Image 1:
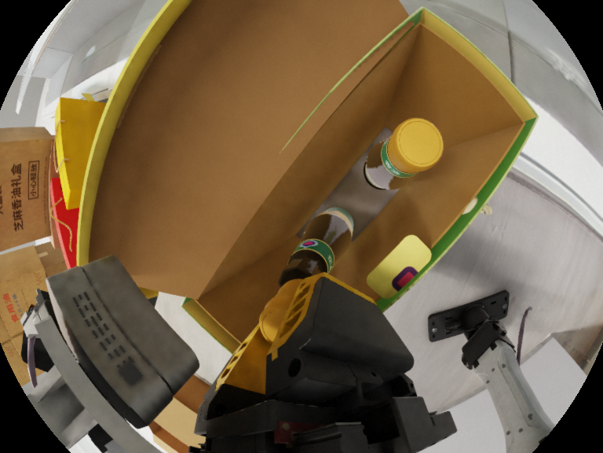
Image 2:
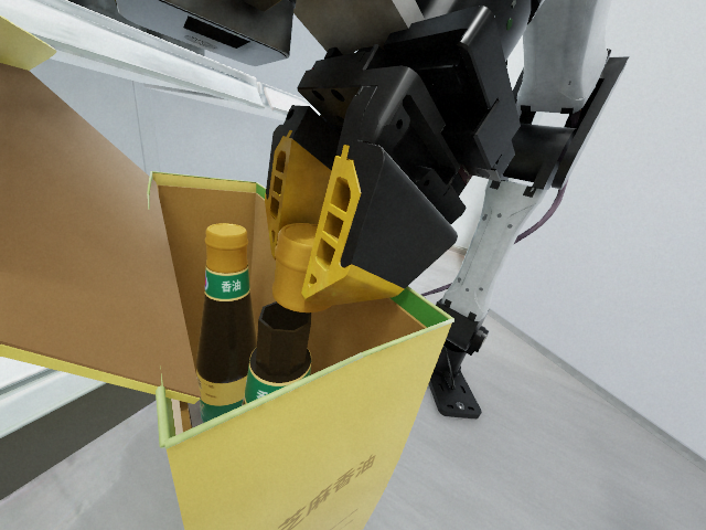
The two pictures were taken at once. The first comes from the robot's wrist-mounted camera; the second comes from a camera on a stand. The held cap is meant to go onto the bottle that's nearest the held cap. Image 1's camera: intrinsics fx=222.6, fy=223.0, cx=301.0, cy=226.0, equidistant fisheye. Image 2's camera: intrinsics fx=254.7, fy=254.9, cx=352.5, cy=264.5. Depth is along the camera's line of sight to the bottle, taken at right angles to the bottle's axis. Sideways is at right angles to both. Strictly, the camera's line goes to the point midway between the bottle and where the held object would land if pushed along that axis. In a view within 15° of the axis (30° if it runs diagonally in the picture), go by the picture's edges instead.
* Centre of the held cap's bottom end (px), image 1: (302, 301)
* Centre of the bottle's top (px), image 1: (296, 285)
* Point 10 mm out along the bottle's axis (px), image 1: (292, 291)
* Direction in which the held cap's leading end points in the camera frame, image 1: [0.28, -0.19, 0.94]
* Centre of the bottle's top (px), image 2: (286, 314)
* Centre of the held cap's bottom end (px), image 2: (305, 293)
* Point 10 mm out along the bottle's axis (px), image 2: (288, 299)
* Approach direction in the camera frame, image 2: [-0.19, 0.89, 0.41]
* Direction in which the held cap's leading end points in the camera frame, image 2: [-0.19, 0.88, 0.43]
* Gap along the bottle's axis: 12 mm
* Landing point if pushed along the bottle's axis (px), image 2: (302, 311)
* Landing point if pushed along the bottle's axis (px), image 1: (306, 293)

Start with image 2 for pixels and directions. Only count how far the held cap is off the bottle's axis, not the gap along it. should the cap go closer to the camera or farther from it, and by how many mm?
closer to the camera, 4 mm

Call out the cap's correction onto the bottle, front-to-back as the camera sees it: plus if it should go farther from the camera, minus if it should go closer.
-4 mm
